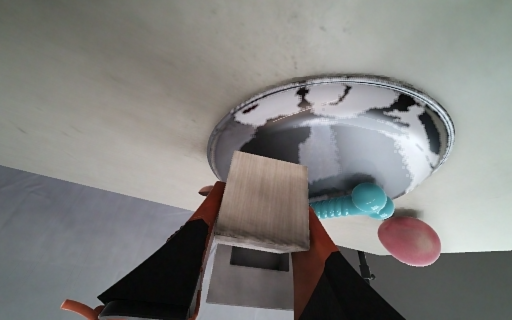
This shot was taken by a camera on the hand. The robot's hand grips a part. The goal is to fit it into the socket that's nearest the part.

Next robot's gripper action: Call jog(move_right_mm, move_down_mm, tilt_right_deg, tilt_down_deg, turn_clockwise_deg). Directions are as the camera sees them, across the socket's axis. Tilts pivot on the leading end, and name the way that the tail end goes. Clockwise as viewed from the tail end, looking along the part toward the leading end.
jog(15.7, 10.3, 3, -2, -1)
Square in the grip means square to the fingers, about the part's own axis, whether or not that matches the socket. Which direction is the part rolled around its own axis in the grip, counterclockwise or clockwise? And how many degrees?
Clockwise, 1°
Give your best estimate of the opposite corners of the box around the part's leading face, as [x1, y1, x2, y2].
[214, 180, 283, 253]
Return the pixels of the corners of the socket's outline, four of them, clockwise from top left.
[239, 202], [288, 211], [289, 271], [229, 264]
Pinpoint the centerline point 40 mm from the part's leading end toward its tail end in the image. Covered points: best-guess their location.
[264, 198]
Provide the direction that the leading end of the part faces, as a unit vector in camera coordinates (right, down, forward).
[-0.19, 0.49, 0.85]
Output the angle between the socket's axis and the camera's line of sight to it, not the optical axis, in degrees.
18°
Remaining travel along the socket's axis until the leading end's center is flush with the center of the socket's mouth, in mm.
Can't tell exactly at this size: probably 15 to 33 mm. A closer look would help.
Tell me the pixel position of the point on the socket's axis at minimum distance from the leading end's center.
[272, 228]
